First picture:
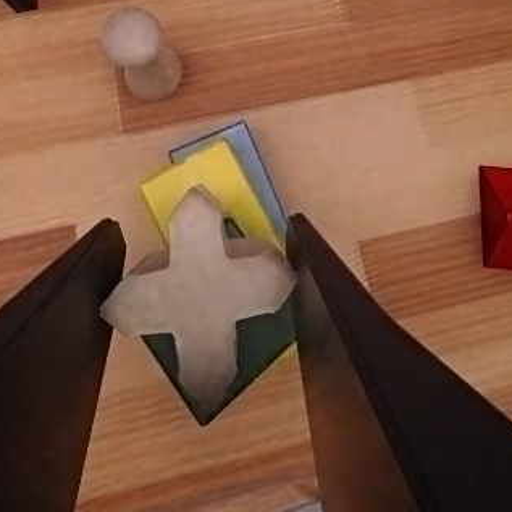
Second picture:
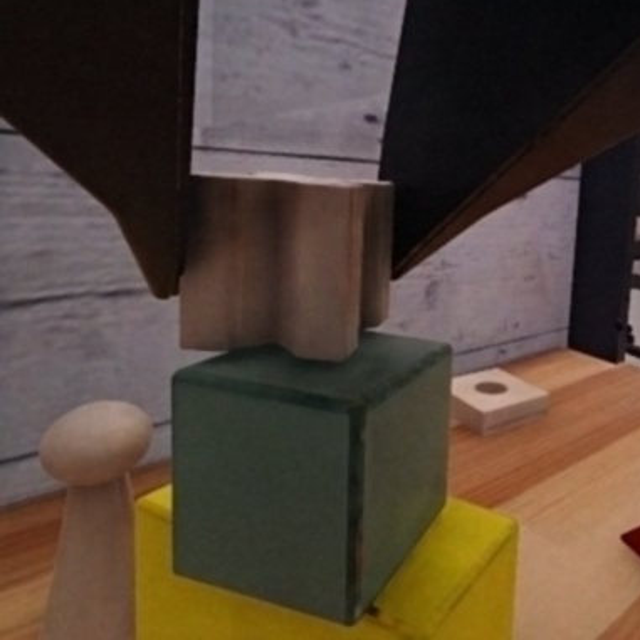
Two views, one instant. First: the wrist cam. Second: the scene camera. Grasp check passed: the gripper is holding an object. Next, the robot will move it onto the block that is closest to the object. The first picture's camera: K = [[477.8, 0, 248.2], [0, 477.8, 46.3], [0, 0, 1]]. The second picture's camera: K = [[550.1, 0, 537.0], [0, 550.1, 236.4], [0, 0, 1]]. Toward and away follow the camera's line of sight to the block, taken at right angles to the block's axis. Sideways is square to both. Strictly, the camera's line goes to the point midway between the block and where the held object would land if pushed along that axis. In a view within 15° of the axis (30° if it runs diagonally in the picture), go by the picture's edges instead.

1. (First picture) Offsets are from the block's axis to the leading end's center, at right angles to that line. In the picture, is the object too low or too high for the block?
It's too high in the picture.
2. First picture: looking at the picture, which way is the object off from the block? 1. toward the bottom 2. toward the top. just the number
2
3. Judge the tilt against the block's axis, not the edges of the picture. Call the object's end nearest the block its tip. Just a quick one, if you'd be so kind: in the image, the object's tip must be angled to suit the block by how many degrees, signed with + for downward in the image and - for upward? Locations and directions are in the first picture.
+2°
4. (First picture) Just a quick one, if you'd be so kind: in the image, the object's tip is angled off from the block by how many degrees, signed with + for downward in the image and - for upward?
-2°
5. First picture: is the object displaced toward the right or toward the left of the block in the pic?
toward the left
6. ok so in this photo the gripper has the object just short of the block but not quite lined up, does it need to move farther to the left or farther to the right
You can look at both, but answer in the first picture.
farther to the right
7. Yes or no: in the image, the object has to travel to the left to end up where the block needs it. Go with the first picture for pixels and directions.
No
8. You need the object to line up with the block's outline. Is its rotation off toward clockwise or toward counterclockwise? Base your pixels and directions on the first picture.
It's off toward counterclockwise.
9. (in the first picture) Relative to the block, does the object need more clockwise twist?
Yes.
